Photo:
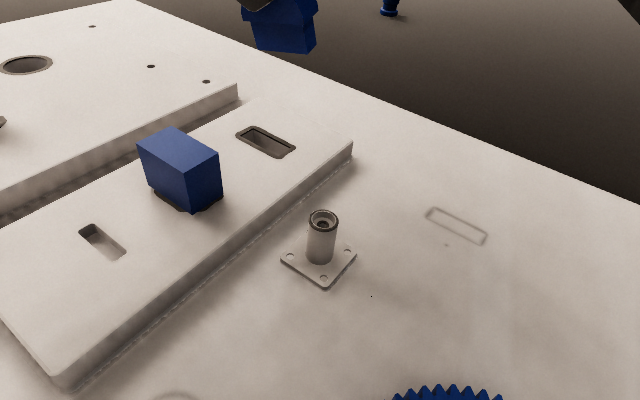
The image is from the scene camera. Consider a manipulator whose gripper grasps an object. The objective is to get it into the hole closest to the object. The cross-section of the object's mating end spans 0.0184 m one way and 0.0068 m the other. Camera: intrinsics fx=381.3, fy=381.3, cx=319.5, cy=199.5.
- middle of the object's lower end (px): (286, 47)
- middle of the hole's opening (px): (265, 141)
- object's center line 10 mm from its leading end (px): (280, 15)
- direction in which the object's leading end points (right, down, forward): [0.13, 0.67, 0.73]
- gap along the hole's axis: 35 mm
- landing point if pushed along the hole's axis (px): (284, 138)
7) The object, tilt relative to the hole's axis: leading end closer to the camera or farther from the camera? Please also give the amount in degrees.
3 deg farther
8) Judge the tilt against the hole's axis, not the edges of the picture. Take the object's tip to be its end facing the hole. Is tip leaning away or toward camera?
away
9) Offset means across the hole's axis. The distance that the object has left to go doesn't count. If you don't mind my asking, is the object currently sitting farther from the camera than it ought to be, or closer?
farther
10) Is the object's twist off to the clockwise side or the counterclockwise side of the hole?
counterclockwise
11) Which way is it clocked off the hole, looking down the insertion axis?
Counterclockwise
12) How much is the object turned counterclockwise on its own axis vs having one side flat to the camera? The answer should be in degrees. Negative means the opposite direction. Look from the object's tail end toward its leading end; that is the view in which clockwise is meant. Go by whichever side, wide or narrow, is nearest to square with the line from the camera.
-34
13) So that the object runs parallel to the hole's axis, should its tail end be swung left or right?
right
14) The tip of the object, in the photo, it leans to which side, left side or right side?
right
